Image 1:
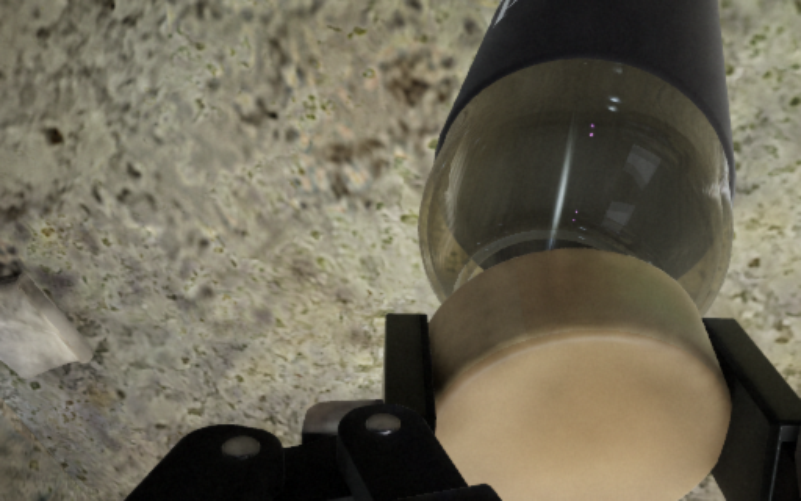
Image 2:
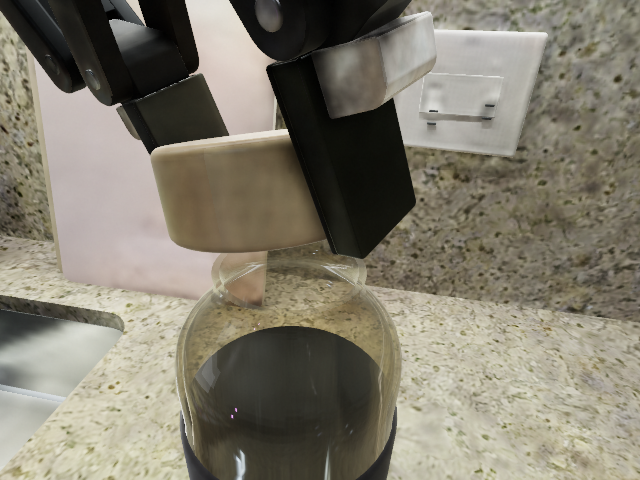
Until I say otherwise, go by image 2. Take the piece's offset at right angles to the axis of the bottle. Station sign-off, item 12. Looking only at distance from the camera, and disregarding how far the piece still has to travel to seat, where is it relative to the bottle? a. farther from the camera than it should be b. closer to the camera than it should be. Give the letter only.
b
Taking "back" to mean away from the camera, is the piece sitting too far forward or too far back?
too far forward
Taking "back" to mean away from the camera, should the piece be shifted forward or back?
back
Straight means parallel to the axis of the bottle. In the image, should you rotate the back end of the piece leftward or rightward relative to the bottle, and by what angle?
Rightward, 7.4°
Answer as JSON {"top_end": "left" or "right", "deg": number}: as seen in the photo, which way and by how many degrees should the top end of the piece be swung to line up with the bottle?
{"top_end": "right", "deg": 7.4}
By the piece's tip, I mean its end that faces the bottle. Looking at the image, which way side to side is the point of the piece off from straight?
Right
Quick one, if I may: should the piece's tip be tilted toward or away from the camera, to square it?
Away
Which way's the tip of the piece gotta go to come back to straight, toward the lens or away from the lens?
Away
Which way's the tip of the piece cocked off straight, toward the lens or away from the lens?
Toward
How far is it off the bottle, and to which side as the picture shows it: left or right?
3 mm to the left
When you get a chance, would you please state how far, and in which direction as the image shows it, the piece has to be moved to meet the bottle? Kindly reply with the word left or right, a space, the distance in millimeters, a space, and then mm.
right 3 mm
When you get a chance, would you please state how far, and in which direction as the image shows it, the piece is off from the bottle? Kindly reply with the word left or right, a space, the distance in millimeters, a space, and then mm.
left 3 mm
